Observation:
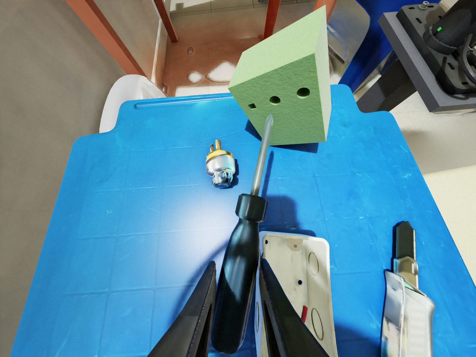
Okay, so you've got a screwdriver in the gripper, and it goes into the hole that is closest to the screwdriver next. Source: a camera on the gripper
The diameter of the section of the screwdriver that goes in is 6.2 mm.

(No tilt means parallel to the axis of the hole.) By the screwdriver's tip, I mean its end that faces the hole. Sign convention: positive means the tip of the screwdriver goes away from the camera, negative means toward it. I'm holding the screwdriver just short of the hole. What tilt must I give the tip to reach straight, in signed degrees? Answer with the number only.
5
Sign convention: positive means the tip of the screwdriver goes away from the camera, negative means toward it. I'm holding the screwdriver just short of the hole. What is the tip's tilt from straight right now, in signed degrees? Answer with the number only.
-5
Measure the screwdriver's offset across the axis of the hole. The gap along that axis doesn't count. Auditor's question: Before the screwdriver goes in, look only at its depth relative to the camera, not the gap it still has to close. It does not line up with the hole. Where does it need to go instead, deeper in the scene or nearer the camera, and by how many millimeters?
Deeper in the scene, 7.2 mm
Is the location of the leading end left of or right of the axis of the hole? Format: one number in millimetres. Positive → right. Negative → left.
0.0
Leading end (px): [270, 114]
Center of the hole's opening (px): [274, 100]
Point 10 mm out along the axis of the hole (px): [272, 109]
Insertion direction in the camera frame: [0.30, -0.92, 0.26]
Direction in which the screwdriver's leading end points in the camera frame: [0.22, -0.96, 0.18]
